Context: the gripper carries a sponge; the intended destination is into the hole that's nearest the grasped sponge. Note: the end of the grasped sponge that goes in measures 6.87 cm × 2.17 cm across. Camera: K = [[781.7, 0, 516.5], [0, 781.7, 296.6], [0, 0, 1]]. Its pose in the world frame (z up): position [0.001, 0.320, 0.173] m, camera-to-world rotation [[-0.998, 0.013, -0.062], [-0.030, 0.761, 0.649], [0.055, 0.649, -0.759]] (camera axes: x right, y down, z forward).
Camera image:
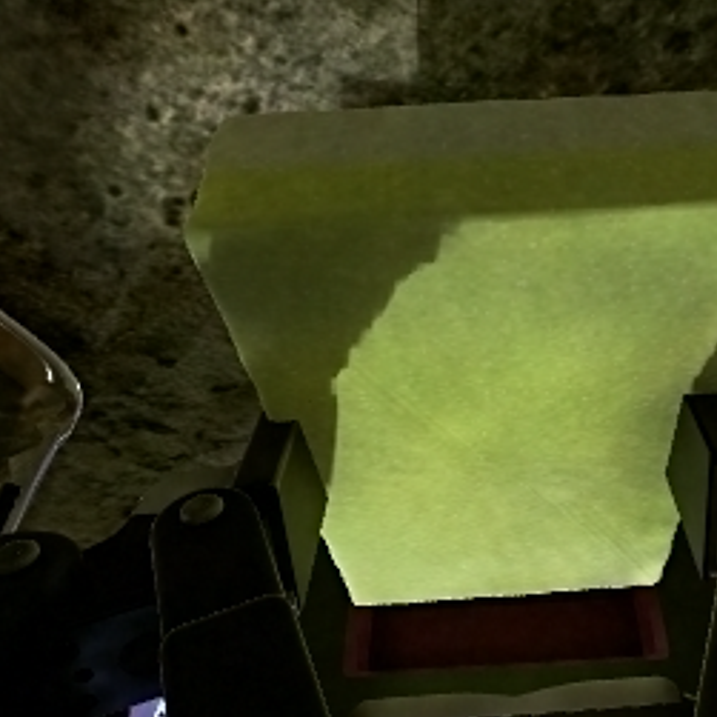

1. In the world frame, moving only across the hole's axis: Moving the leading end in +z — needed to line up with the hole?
yes
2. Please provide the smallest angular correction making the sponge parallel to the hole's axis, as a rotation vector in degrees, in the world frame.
[8, 0, -1]
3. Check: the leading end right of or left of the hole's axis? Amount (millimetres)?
0 mm
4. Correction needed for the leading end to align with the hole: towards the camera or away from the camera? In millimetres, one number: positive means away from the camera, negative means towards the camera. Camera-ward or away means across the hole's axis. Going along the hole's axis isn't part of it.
-4
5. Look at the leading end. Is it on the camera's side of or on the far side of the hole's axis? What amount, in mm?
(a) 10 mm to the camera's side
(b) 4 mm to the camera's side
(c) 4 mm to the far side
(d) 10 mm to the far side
c
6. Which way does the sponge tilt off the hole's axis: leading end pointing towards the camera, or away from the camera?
away
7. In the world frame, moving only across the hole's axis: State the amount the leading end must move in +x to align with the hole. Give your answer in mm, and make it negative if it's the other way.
0
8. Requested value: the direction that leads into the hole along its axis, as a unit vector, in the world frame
[-0.03, 1.00, 0.00]
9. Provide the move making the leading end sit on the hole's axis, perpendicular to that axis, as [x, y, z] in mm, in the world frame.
[0.4, 0.0, 3.7]
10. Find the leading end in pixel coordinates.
(505, 551)
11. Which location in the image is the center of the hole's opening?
(505, 615)
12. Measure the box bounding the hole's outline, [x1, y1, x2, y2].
[354, 563, 657, 672]
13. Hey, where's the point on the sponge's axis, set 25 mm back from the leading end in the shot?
(502, 501)
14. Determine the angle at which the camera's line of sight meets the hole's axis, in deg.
27
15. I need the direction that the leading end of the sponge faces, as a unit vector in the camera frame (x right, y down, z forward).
[0.01, 0.66, 0.75]
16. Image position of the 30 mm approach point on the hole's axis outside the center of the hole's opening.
(503, 547)
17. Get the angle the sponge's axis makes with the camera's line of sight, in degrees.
23
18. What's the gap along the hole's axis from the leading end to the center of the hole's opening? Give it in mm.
22 mm
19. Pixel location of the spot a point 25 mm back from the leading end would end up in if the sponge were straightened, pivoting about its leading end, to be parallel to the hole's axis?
(503, 486)
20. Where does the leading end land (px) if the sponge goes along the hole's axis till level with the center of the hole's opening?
(506, 600)
